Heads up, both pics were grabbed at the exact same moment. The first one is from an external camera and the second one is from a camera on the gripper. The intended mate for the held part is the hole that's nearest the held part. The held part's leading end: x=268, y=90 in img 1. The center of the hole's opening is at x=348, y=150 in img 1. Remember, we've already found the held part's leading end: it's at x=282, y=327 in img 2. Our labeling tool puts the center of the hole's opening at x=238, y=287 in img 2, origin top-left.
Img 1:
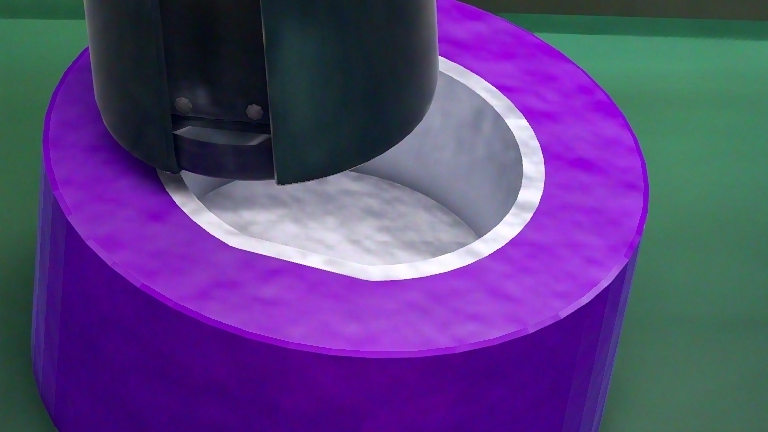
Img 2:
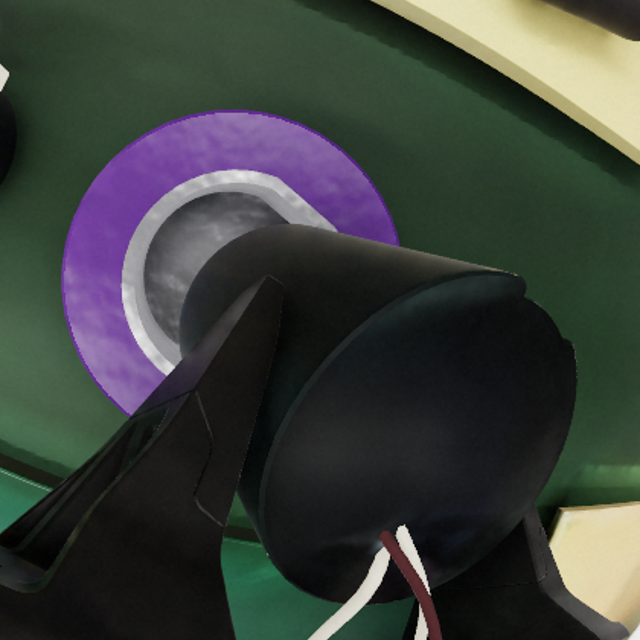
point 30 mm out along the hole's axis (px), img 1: x=363, y=43
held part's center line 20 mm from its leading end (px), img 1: x=261, y=15
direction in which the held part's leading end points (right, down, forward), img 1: [0.04, 0.79, 0.61]
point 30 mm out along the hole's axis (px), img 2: x=249, y=297
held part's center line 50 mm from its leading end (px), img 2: x=341, y=377
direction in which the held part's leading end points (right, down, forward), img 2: [-0.38, -0.05, 0.92]
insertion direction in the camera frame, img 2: [-0.26, 0.05, 0.97]
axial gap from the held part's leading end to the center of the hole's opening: 10.2 mm
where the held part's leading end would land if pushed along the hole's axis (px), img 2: x=277, y=322
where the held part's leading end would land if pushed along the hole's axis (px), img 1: x=263, y=126
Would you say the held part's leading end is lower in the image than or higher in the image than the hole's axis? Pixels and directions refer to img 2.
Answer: lower
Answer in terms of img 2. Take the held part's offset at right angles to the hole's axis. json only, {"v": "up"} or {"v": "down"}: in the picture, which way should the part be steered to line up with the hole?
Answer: {"v": "up"}
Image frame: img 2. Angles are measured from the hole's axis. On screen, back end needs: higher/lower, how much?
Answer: Higher, 6°
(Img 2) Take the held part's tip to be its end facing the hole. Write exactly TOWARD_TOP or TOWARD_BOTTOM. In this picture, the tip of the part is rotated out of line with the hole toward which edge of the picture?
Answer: TOWARD_TOP
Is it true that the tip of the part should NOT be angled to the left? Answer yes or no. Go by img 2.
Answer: yes
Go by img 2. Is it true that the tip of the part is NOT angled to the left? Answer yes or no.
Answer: no
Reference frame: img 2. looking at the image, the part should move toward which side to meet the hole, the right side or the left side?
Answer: the left side
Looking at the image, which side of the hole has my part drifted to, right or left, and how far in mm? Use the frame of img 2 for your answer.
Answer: Right, 14.7 mm
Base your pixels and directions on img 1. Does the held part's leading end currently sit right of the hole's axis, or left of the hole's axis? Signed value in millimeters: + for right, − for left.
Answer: -19.6
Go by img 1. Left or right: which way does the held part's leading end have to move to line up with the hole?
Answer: right
